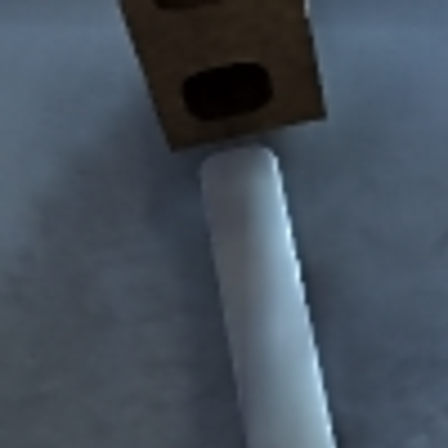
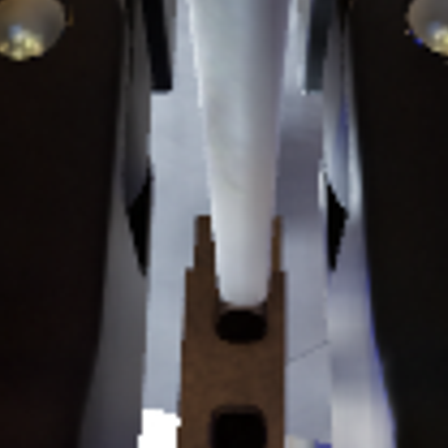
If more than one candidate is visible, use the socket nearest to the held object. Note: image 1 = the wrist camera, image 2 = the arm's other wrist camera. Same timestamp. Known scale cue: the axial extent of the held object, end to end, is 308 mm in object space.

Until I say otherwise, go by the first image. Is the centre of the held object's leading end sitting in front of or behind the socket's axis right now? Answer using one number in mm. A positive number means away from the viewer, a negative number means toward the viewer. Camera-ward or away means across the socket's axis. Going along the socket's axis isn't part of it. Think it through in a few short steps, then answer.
Leading end at (237, 162), socket at (227, 92)
Gap along the axis ≈ 10.2 mm
Pushed straight in, it lands at (229, 116)
Its miss has a component of 24.0 px away from the viewer
Scale that way ≈ 4.5 px/mm
Offset = 24.0 / 4.5 = 5.3 mm
=> +5.3

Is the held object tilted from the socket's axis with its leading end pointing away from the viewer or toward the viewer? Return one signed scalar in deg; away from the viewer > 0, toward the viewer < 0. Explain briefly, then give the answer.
If it were straight, the held object would be seen about 47° from end-on
It's seen about 53° from end-on
Its back end leans 53 - 47 = 6° away from the viewer, so its leading end points toward the viewer
=> -6

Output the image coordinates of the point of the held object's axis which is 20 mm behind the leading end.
(258, 270)

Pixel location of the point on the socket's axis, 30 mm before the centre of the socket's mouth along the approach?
(253, 237)

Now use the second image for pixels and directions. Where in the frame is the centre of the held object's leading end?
(243, 285)

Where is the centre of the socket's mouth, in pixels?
(240, 316)

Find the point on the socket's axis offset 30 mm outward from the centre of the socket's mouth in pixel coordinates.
(239, 295)

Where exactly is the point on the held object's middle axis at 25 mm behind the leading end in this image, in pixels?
(243, 251)

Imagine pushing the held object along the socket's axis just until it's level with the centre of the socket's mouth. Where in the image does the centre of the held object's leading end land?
(244, 292)
